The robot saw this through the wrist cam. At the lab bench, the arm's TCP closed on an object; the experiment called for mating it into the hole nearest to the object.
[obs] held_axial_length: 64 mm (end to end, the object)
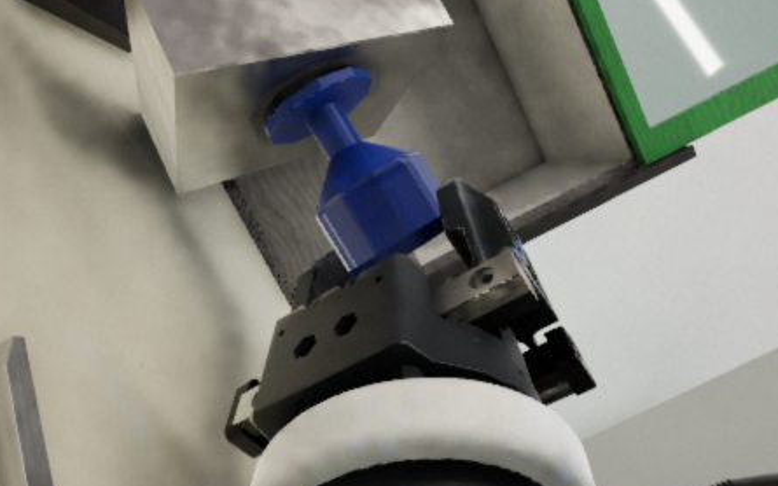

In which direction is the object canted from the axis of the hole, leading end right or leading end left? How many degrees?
Left, 5°
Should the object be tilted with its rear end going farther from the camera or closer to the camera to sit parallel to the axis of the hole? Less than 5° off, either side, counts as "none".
Closer
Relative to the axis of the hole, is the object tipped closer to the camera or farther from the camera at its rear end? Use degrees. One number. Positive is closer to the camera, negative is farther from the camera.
-6
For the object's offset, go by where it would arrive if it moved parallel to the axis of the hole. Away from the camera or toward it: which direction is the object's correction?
Away from the camera.
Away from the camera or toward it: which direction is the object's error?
Toward the camera.
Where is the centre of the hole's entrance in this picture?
[316, 101]
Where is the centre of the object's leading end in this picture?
[316, 103]
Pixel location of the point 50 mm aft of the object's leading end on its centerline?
[387, 219]
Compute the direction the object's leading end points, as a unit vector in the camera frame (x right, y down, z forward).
[-0.52, -0.85, 0.00]
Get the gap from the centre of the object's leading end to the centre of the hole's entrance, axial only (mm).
4.6 mm
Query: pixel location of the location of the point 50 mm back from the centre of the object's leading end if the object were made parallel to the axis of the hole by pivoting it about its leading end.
[376, 223]
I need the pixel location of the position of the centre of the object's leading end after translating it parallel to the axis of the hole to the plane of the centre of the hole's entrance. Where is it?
[311, 92]
